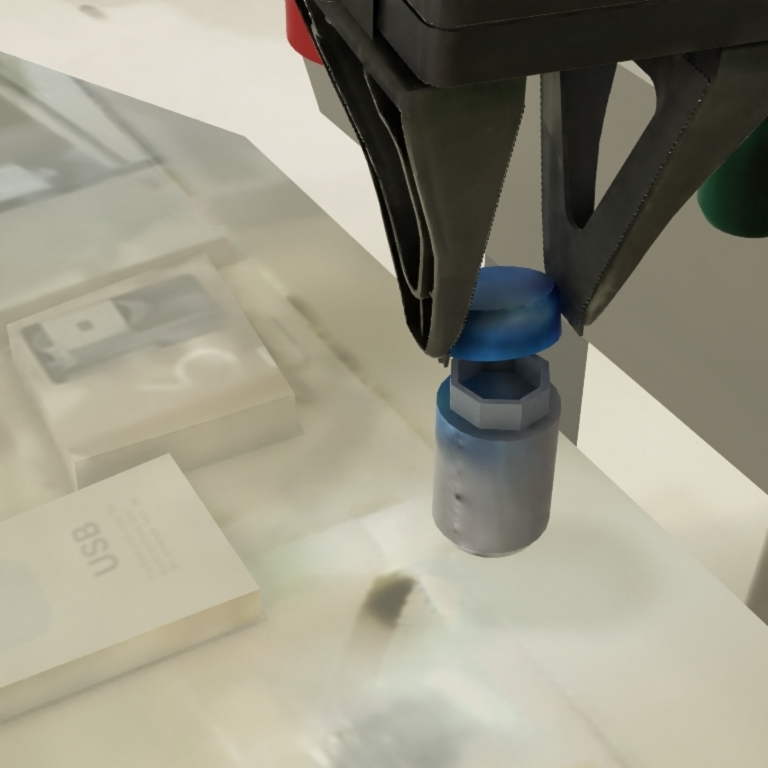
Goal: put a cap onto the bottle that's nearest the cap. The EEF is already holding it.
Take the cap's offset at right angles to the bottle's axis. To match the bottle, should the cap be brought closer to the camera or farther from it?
Closer

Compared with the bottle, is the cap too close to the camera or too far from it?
Too far

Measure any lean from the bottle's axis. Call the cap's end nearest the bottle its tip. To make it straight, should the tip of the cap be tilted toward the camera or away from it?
The tip should be tilted 14° away from the camera.

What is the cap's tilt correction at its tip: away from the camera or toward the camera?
The tip needs 14° away from the camera.

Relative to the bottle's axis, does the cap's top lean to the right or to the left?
left

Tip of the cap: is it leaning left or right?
Right.

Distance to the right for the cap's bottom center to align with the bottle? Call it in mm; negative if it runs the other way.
1.5

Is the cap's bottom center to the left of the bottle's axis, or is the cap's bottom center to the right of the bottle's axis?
left
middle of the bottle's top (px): (500, 372)
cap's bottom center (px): (495, 334)
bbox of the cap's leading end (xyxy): [429, 310, 561, 361]
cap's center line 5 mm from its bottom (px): (493, 310)
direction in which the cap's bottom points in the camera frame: [0.09, 0.91, 0.40]
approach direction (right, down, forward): [-0.01, 0.78, 0.63]
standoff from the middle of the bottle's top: 7.0 mm
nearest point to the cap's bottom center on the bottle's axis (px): (502, 344)
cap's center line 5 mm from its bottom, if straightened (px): (496, 314)
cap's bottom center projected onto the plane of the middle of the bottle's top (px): (493, 362)
